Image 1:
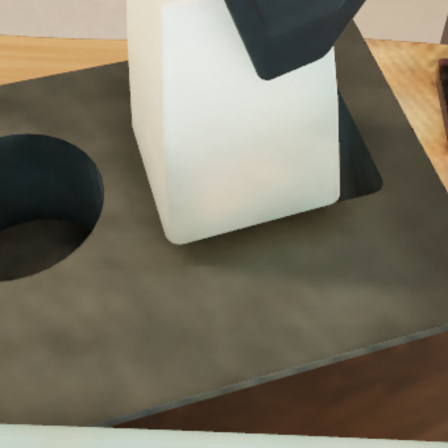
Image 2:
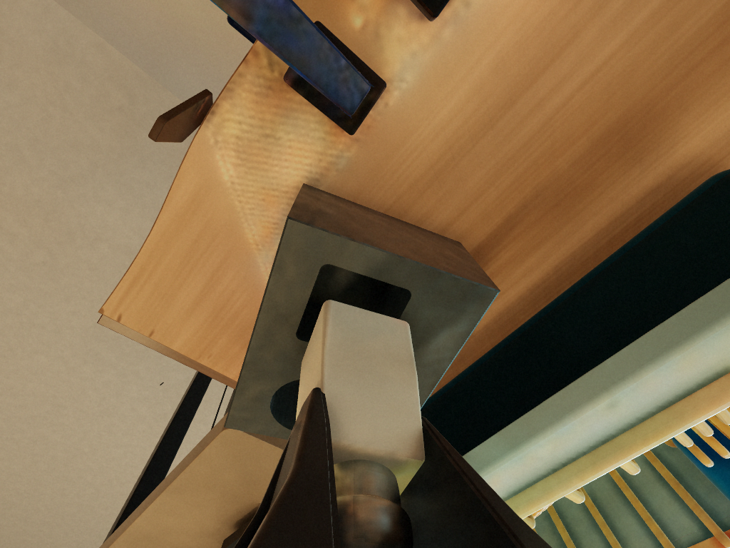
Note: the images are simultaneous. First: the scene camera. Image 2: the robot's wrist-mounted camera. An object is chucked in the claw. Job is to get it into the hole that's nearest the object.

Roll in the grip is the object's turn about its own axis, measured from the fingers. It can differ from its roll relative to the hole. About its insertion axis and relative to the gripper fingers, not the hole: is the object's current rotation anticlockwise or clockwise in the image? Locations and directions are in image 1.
anticlockwise
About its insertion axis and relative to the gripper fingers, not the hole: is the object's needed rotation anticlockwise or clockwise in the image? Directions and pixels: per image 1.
clockwise
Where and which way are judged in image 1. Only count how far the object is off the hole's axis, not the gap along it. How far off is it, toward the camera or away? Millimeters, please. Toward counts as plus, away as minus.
+7.5 mm
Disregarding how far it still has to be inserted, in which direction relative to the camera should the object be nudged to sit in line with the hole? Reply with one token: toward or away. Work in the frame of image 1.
away
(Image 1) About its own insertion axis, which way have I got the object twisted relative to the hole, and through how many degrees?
Counterclockwise, through 2 degrees.
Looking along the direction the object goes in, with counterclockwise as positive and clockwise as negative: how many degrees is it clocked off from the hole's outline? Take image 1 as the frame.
2°
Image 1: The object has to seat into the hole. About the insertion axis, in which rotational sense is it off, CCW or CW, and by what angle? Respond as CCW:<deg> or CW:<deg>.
CCW:2
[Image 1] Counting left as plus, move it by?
-9.0 mm
